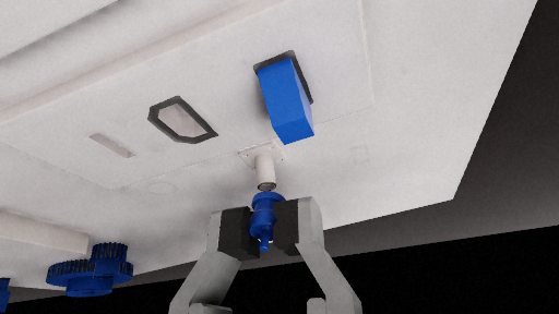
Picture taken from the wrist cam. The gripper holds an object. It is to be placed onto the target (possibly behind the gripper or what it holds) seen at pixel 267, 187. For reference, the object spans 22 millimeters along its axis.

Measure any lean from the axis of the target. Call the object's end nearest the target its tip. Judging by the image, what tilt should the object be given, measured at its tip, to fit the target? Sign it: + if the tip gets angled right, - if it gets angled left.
-11.9°
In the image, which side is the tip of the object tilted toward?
Right
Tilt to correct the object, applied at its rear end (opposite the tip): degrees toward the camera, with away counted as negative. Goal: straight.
-14.3°
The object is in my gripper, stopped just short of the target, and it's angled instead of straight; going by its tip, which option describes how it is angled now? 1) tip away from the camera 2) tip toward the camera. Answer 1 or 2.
1
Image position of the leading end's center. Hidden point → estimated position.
(269, 201)
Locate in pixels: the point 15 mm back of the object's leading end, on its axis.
(265, 232)
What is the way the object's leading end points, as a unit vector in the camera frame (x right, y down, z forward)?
[0.08, -0.71, 0.70]
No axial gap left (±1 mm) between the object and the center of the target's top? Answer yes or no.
no
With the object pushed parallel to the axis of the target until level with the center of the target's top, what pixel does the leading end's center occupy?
(267, 187)
